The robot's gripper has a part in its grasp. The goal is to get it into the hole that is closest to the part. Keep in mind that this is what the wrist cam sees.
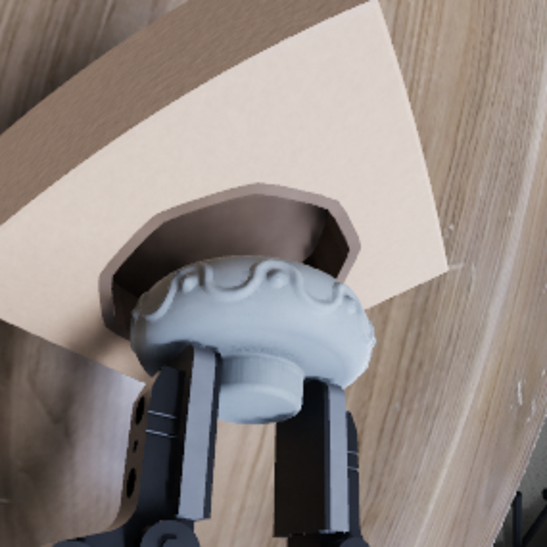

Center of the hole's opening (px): [232, 284]
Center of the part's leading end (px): [252, 315]
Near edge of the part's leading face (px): [234, 250]
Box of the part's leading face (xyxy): [147, 250, 359, 360]
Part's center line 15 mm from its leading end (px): [250, 366]
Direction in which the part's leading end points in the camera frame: [0.02, -0.91, 0.40]
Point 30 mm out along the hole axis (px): [263, 381]
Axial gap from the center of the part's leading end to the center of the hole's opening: 10.4 mm
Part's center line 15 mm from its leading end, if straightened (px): [268, 364]
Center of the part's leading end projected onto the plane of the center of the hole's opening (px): [242, 284]
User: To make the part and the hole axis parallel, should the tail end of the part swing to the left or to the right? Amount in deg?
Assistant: Right, 17.7 degrees
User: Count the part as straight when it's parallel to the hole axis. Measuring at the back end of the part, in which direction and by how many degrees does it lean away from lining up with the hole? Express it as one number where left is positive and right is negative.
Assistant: +17.7°
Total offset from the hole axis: 2.9 mm
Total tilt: 17.8 degrees
